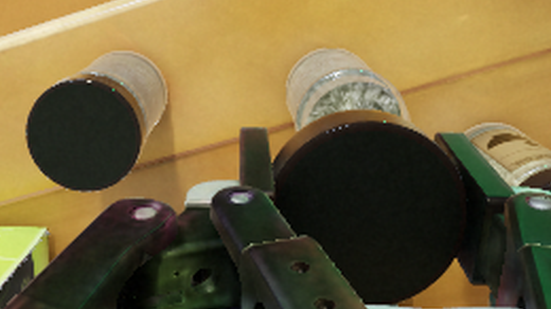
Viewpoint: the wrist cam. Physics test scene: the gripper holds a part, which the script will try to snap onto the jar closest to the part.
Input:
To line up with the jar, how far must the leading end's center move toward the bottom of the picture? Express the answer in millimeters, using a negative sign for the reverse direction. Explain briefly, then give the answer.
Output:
Leading end at (356, 199), jar at (351, 124)
Gap along the axis ≈ 101.9 mm
Pushed straight on, it lands at (313, 109)
Its miss has a component of 14.9 px toward the top of the picture
Scale that way ≈ 2.47 px/mm
Offset = 14.9 / 2.47 = 6.0 mm
Answer: 6.0
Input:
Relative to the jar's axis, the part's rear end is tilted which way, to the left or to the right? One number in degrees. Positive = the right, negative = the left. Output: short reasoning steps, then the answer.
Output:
Leading end at (356, 199)
10 mm back along its center line: (364, 214)
If it were straight, that would be at (364, 214)
The difference has a component of 0.6 px to the right
At about 4.48 px/mm, that's 0.6 / 4.48 = 0.1 mm
Its rear end leans asin(0.1 / 10) = 1° that way, so its leading end points to the left
Answer: 1
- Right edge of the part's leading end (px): (451, 200)
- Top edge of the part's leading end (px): (361, 108)
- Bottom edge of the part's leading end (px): (352, 283)
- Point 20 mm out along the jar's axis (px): (360, 137)
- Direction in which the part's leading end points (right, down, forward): [0.04, -0.23, 0.97]
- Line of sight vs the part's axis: 23°
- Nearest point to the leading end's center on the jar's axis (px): (419, 223)
